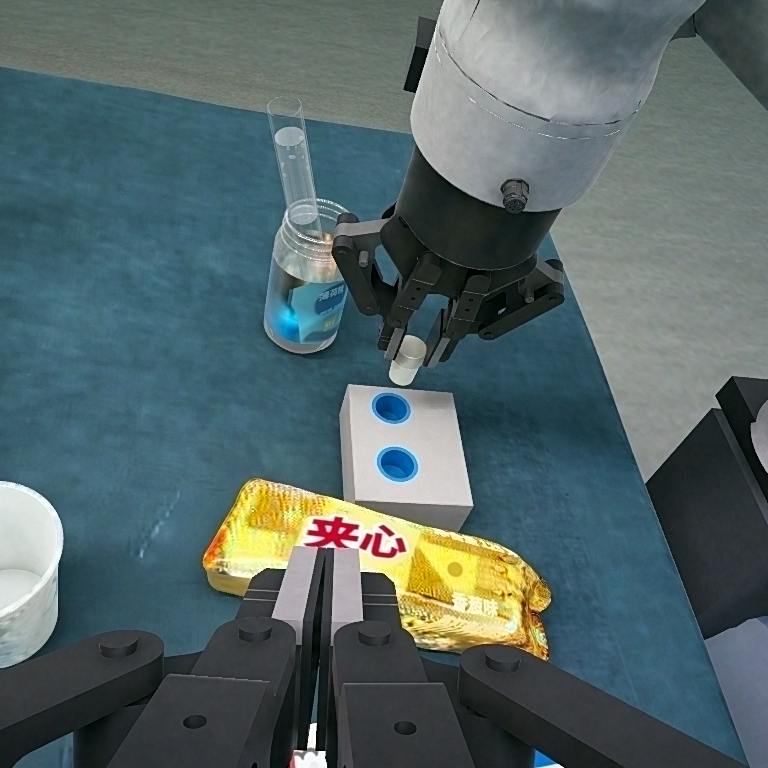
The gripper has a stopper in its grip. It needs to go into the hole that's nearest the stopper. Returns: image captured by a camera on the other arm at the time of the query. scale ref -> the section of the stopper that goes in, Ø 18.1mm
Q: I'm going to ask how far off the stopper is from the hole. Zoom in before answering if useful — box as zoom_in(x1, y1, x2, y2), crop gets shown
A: zoom_in(340, 340, 450, 450)
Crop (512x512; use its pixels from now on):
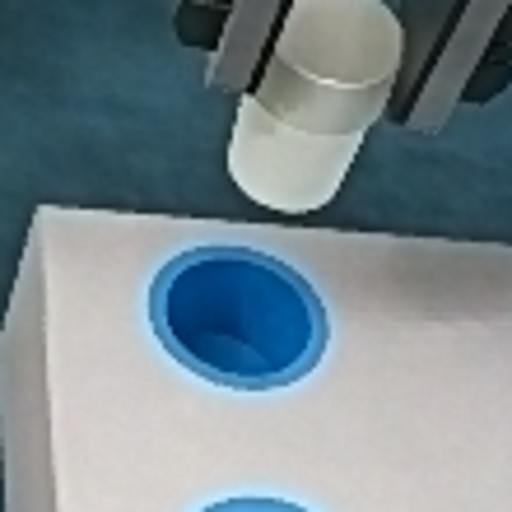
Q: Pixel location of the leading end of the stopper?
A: x=282, y=171
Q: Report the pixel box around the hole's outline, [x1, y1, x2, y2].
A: [165, 258, 311, 375]
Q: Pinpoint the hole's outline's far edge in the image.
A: x=257, y=264
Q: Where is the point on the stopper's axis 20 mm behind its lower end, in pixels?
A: x=316, y=77
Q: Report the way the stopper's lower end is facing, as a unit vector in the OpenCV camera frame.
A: [-0.22, 0.65, 0.73]
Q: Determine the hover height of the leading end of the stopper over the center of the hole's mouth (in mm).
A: 29.6 mm
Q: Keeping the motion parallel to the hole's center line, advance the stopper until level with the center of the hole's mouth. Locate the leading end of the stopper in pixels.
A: x=236, y=299
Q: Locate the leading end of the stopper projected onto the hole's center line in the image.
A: x=284, y=188
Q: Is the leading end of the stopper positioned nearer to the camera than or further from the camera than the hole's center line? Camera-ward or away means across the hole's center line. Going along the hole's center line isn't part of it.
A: Further
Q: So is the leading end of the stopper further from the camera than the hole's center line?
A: Yes
